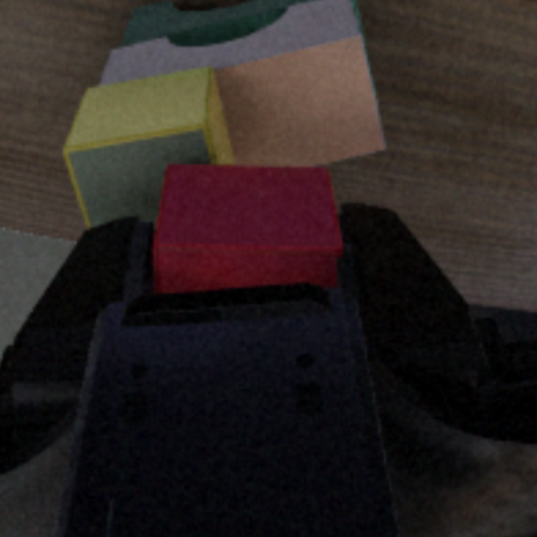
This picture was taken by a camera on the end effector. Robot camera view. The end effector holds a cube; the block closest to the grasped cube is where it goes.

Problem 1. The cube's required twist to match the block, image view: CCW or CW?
CCW

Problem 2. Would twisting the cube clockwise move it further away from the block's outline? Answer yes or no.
Yes

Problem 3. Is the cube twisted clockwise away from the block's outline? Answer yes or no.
Yes

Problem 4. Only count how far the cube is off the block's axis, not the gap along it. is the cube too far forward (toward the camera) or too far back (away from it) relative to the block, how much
too far back, 1.1 mm

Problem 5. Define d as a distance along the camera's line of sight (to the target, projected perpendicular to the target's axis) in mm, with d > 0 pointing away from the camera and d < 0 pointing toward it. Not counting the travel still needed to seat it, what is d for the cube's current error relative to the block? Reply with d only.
1.1

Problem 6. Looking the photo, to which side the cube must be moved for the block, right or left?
Left

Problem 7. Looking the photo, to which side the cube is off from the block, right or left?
Right

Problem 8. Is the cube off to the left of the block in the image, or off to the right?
It's off to the right.

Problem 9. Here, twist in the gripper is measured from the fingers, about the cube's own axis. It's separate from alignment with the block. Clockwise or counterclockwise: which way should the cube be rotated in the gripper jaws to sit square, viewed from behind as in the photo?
Counterclockwise

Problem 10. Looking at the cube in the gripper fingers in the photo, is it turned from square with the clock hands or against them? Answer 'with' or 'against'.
with

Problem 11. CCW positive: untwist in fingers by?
+6.4°
